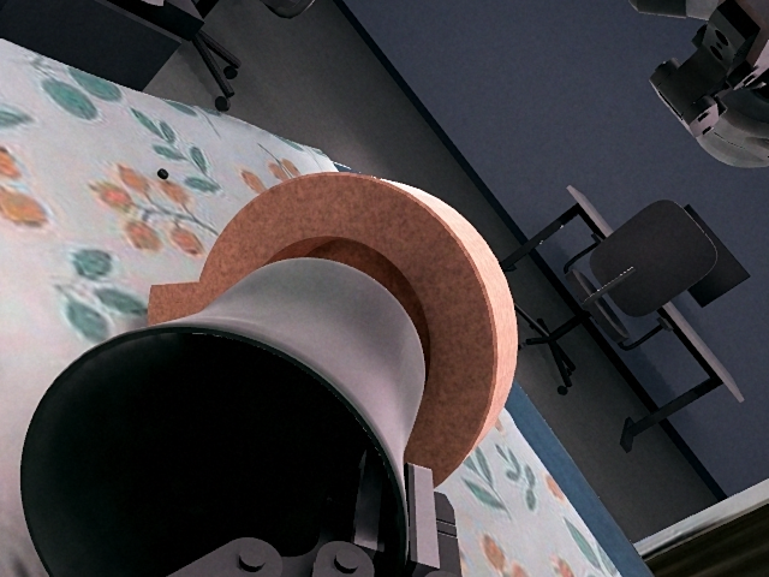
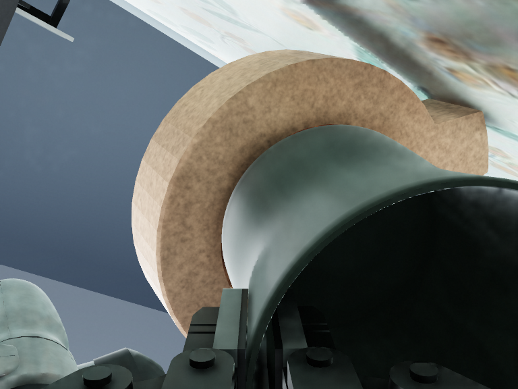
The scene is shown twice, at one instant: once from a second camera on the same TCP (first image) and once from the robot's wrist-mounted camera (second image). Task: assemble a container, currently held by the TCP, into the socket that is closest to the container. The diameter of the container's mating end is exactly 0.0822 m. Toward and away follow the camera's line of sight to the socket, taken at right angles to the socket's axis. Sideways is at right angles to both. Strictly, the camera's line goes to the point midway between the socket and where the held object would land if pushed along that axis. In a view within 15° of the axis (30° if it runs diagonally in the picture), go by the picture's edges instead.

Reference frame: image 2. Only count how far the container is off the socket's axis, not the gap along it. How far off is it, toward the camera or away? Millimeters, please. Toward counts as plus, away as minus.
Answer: +5.7 mm
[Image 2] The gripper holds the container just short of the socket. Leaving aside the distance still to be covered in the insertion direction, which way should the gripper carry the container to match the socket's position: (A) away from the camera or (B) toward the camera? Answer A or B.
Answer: A
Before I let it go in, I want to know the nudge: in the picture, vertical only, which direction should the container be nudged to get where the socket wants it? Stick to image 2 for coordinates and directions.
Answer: Down
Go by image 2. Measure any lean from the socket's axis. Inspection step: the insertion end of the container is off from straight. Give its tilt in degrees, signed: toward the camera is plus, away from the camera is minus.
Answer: -16.3°
